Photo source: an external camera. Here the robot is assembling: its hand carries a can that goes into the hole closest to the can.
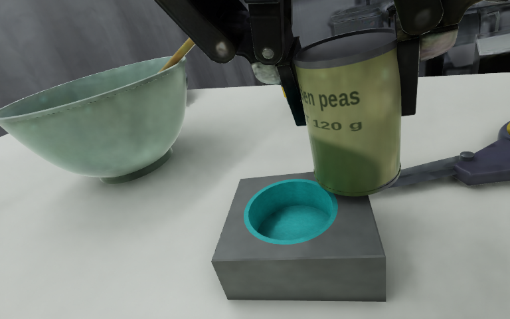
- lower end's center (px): (355, 168)
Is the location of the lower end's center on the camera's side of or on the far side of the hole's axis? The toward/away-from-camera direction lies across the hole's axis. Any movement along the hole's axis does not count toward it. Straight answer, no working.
far side
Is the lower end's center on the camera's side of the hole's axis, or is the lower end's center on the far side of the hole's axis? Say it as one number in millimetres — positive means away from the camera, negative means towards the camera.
+17
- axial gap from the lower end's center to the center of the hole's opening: 7 mm
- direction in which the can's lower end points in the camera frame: [0.26, 0.83, 0.50]
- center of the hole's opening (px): (289, 207)
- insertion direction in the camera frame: [0.22, 0.85, 0.48]
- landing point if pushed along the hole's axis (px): (355, 180)
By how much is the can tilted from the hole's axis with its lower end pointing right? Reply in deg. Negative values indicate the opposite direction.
+2
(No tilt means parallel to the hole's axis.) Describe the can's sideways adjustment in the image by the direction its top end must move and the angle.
Right, 2°
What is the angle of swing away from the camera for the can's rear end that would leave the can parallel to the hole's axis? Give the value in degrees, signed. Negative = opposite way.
+2
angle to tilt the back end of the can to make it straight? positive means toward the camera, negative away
-2°
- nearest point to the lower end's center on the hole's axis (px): (287, 195)
